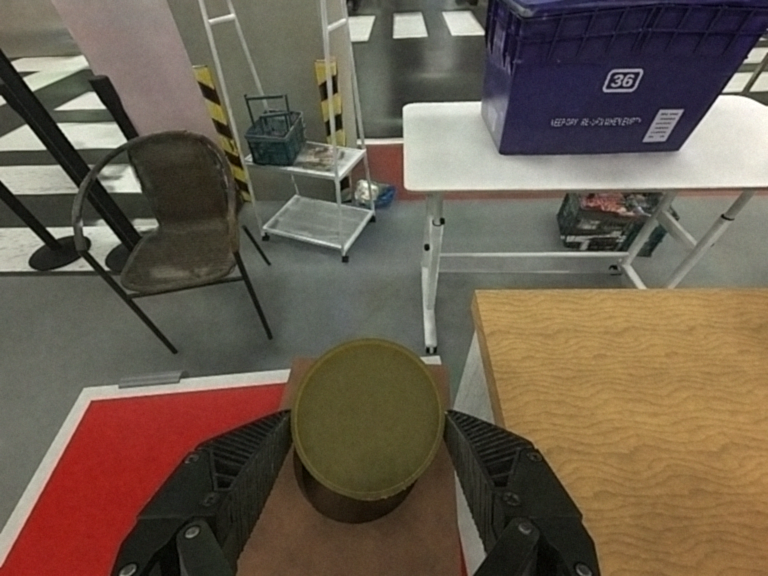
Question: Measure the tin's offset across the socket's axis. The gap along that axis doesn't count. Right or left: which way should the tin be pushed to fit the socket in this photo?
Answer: It should be pushed to the left.

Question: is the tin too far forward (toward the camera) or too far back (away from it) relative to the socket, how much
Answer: too far back, 7 mm

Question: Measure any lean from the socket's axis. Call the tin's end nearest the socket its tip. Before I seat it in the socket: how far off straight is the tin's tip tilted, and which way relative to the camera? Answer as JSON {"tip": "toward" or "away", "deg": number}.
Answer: {"tip": "away", "deg": 10}

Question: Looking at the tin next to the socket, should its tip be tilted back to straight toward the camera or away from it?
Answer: Its tip should be tilted back toward the camera.

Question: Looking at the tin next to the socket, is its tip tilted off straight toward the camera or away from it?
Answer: Its tip is tilted off away from the camera.
